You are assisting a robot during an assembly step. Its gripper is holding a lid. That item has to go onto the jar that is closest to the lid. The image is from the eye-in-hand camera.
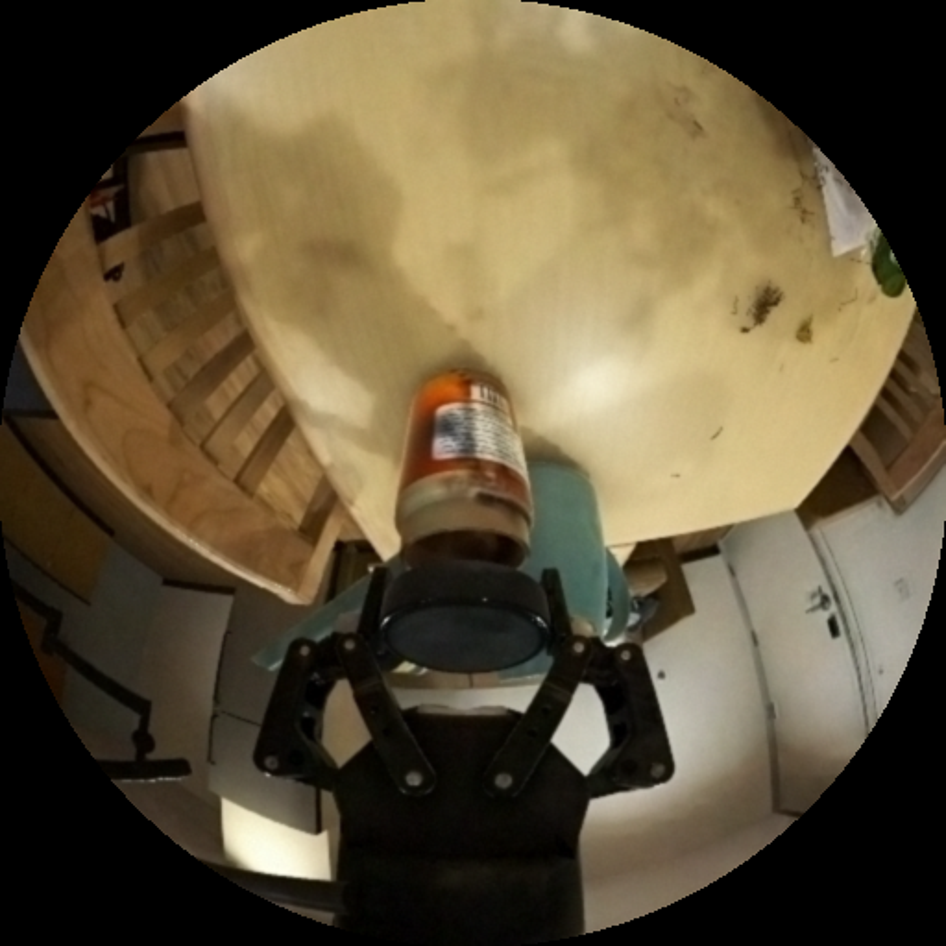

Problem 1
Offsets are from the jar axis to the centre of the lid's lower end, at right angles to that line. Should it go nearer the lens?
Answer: No
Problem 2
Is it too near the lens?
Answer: Yes
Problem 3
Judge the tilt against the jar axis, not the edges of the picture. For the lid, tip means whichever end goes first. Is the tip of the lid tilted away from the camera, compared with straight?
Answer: Yes
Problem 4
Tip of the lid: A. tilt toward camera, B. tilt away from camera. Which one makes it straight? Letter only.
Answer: A
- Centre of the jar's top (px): (465, 560)
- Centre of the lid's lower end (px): (465, 611)
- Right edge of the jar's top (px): (530, 558)
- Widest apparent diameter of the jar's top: 132 px
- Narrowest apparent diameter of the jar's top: 58 px
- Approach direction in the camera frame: [-0.03, -0.75, 0.66]
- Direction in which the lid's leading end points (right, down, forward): [0.00, -0.56, 0.83]
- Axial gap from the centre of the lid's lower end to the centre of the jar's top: 28.0 mm
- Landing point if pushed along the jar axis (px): (464, 557)
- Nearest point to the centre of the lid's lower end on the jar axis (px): (466, 613)
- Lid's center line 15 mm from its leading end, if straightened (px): (465, 643)
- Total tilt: 15°
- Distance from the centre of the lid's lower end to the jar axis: 4.4 mm
